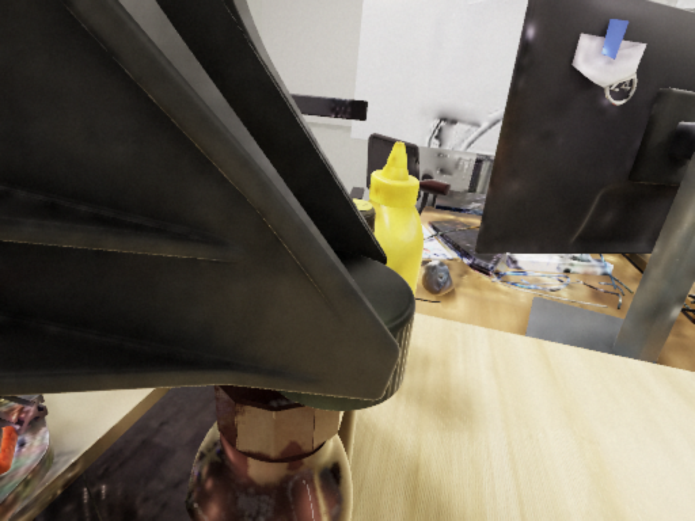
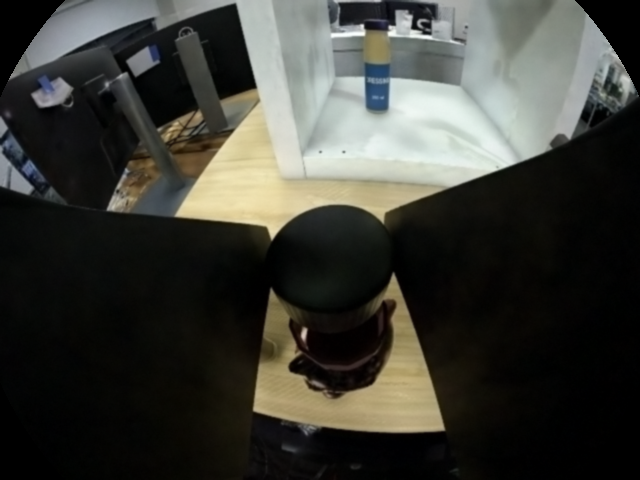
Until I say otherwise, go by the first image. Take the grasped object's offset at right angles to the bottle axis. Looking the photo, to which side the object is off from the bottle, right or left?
Right
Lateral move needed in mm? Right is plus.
-13 mm
